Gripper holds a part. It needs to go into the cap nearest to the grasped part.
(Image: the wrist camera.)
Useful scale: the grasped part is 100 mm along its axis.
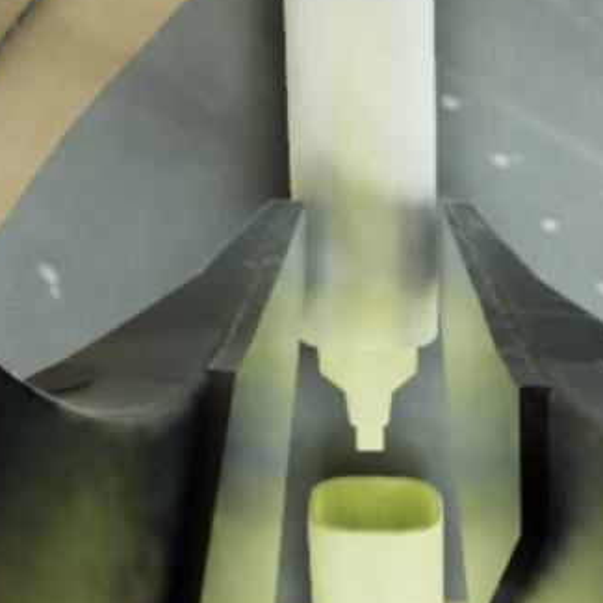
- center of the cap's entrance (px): (374, 503)
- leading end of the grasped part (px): (369, 448)
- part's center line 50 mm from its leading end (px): (363, 173)
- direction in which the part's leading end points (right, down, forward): [0.04, 0.98, 0.20]
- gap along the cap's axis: 11.8 mm
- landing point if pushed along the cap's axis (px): (372, 509)
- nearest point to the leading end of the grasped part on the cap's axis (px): (372, 443)
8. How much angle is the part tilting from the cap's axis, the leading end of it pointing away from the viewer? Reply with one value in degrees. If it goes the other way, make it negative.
+1
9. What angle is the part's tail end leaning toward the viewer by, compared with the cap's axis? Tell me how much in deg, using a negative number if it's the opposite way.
+1
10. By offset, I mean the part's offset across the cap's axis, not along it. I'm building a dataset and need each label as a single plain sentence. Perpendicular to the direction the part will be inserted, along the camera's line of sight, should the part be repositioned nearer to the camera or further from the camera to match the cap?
It should be repositioned further from the camera.
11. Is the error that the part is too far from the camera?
No
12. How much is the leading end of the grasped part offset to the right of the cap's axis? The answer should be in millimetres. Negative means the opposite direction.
-0.5
